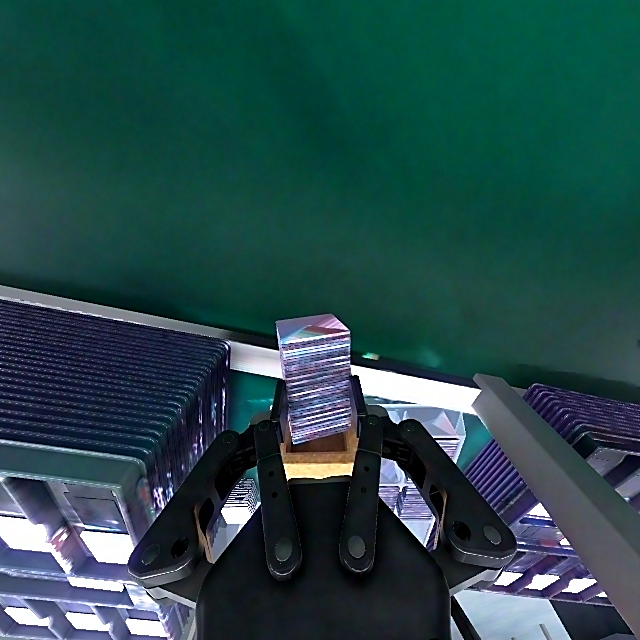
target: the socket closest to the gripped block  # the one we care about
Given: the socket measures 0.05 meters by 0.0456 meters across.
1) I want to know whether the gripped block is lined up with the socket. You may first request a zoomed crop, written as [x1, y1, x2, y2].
[220, 320, 400, 500]
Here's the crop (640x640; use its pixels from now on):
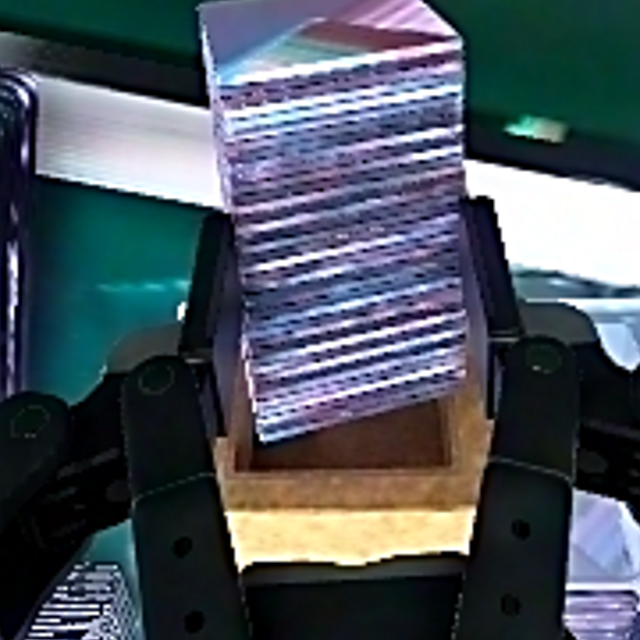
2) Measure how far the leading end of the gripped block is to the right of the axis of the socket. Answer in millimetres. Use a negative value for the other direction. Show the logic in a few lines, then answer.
Leading end at (343, 348), socket at (344, 383)
Gap along the axis ≈ 7.0 mm
Pushed straight in, it lands at (344, 367)
Its miss has a component of 1.2 px to the right
Scale that way ≈ 3.96 px/mm
Offset = 1.2 / 3.96 = 0.3 mm
=> 0.3
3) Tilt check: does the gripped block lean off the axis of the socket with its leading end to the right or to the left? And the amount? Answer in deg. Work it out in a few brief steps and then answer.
Leading end at (343, 348)
50 mm back along its center line: (331, 174)
If it were straight, that would be at (334, 190)
The difference has a component of 2.3 px to the left
At about 4.39 px/mm, that's 2.3 / 4.39 = 0.5 mm
Its tail end leans asin(0.5 / 50) = 1° that way, so its leading end points to the right
=> Right, 1°
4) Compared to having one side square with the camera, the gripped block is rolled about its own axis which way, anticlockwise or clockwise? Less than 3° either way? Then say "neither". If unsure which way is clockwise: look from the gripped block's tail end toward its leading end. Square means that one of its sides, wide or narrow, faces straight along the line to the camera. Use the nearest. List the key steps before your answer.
Across its leading end, its midline runs from (246, 371) to (434, 326)
Square to the camera, that would run from (246, 356) to (439, 339)
So it's rolled about 11° anticlockwise
=> Anticlockwise
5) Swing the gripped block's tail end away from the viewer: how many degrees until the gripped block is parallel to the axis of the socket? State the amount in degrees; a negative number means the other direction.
-7
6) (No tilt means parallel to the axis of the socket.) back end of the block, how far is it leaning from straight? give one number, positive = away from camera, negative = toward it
+7°
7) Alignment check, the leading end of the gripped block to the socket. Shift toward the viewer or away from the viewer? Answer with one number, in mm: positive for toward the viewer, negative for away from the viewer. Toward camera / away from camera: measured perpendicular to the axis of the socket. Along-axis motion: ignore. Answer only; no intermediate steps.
4.6
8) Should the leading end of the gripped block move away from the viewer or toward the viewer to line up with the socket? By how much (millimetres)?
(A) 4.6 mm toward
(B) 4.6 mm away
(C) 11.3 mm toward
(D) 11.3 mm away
A
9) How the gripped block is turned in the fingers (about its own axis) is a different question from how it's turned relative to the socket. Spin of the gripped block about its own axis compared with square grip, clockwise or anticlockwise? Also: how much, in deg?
Anticlockwise, 14°
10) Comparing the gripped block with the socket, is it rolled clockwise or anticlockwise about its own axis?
Anticlockwise
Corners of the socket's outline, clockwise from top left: (254, 314), (436, 309), (453, 467), (232, 472)
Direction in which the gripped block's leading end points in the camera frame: [0.05, 0.94, 0.33]
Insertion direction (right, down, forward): [0.03, 0.90, 0.44]
